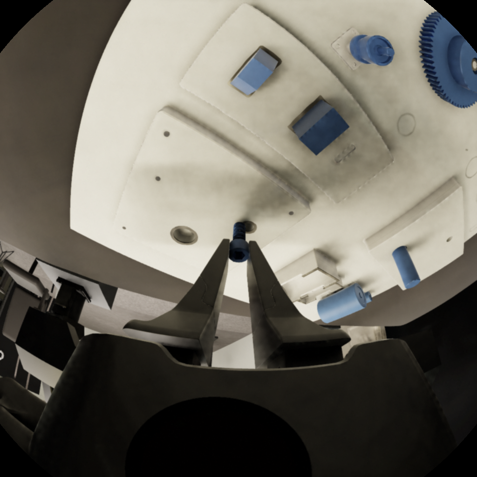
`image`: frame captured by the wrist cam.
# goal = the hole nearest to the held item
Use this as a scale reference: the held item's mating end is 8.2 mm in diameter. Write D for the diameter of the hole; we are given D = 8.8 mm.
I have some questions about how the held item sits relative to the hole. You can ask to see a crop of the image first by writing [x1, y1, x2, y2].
[190, 180, 290, 280]
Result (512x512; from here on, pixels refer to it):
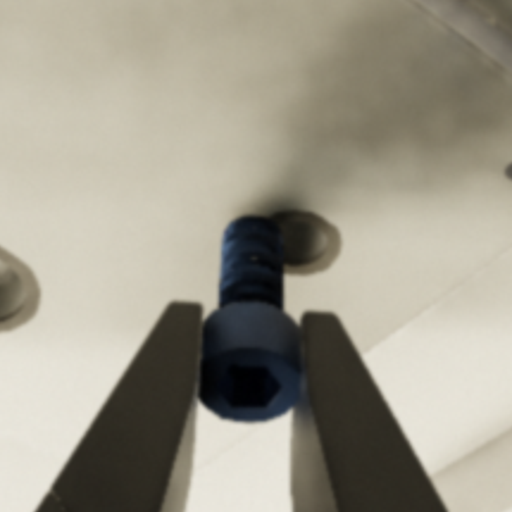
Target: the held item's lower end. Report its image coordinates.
[252, 236]
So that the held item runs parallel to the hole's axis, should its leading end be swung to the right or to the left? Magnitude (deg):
Right, 0.7°
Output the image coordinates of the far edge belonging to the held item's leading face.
[252, 260]
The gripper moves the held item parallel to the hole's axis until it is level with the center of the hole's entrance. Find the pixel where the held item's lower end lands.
[252, 231]
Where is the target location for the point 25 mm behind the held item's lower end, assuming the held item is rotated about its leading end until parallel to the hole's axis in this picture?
[246, 387]
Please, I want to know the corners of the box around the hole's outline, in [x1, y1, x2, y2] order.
[263, 221, 327, 266]
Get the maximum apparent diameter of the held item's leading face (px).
61 px
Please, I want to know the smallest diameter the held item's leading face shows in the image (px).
48 px
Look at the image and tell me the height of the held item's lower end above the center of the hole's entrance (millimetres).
1.0 mm
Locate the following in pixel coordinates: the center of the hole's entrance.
[295, 244]
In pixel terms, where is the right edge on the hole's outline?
[327, 245]
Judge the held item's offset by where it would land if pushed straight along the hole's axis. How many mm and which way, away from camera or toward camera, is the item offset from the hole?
2.3 mm toward the camera.
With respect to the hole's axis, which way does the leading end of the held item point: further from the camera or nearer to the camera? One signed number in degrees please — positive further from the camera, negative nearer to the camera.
8.2
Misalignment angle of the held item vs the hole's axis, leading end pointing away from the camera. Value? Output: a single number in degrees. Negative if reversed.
8.2
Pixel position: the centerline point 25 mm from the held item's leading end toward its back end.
[249, 367]
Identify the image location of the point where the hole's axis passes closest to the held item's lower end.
[295, 249]
